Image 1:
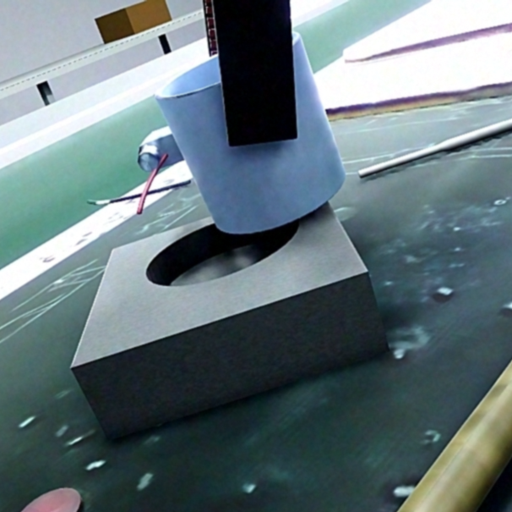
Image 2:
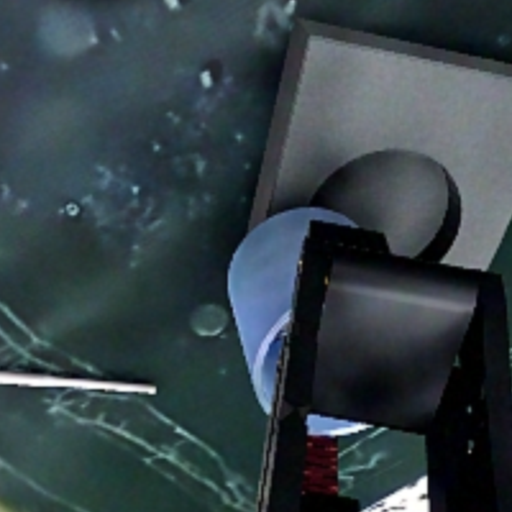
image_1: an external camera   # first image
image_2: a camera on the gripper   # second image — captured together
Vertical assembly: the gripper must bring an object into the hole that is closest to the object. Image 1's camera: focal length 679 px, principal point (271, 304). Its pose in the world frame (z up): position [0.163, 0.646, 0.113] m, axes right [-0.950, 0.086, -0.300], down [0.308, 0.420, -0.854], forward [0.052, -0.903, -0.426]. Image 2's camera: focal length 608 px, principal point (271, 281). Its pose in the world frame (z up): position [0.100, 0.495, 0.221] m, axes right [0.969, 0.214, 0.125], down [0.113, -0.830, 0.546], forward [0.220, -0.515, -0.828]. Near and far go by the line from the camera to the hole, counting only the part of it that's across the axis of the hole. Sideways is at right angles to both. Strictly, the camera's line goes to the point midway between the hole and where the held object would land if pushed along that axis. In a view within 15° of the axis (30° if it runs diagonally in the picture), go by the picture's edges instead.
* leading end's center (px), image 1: (279, 197)
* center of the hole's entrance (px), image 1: (221, 245)
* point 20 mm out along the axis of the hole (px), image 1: (203, 196)
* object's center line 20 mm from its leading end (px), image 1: (261, 151)
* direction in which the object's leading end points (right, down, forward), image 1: [0.36, 0.80, 0.49]
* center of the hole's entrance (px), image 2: (382, 227)
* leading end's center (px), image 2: (301, 276)
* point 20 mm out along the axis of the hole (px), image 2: (398, 254)
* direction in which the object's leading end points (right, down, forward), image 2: [-0.21, -0.49, 0.85]
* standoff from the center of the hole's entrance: 4 mm
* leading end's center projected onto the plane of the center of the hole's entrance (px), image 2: (299, 270)
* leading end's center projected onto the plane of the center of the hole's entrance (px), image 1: (282, 205)

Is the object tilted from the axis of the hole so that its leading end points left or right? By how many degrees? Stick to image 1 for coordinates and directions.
right, 4°

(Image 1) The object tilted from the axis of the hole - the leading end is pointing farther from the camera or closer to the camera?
farther

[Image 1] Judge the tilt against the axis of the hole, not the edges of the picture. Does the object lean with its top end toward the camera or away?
toward

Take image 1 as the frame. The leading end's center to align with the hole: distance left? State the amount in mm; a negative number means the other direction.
27

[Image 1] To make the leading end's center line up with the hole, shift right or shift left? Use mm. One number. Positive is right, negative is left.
-27

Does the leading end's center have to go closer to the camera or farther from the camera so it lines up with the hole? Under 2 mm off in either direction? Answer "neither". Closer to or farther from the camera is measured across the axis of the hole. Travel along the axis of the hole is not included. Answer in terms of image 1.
closer

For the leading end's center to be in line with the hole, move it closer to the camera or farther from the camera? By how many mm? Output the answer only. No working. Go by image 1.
closer, 22 mm

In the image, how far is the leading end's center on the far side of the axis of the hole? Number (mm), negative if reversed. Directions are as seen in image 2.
3

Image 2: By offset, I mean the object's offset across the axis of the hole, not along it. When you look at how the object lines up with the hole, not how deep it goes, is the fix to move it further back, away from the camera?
No

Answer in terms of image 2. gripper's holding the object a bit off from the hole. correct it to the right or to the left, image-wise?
to the right

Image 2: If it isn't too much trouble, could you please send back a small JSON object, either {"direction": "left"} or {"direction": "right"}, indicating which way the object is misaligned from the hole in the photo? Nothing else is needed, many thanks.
{"direction": "left"}
